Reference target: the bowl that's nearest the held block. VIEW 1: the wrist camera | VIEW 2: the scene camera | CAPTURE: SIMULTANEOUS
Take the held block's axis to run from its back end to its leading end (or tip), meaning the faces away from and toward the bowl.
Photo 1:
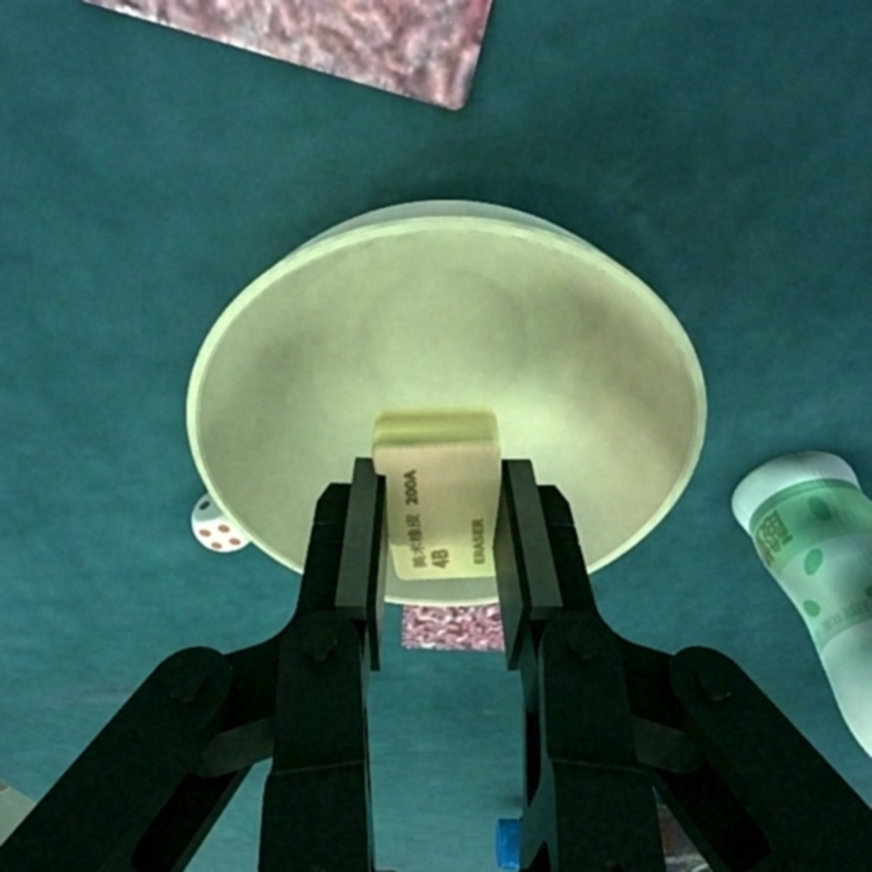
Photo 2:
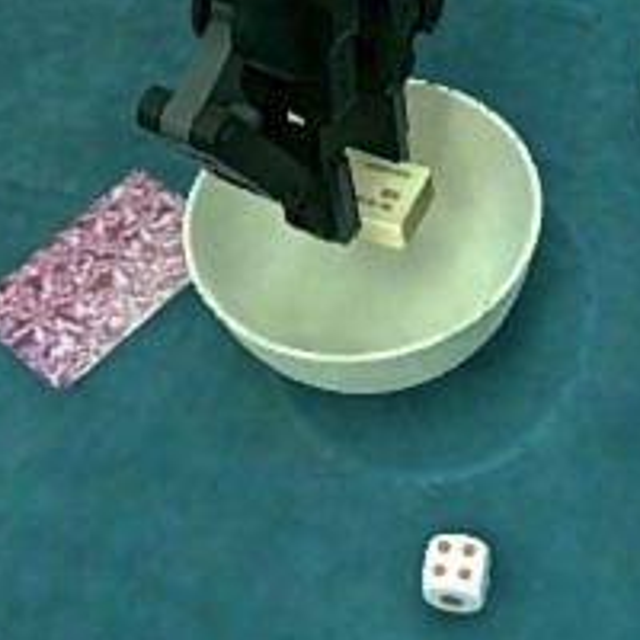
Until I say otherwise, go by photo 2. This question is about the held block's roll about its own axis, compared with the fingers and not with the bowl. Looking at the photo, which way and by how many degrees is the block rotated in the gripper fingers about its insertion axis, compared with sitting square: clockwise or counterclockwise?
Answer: counterclockwise, 6°
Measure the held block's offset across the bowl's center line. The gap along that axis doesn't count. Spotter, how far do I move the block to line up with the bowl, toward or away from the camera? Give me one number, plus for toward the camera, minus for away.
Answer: -1.5 mm
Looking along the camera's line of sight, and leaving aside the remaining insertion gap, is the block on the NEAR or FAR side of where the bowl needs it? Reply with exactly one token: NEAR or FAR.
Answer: NEAR
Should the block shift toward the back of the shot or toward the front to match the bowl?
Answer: Toward the back
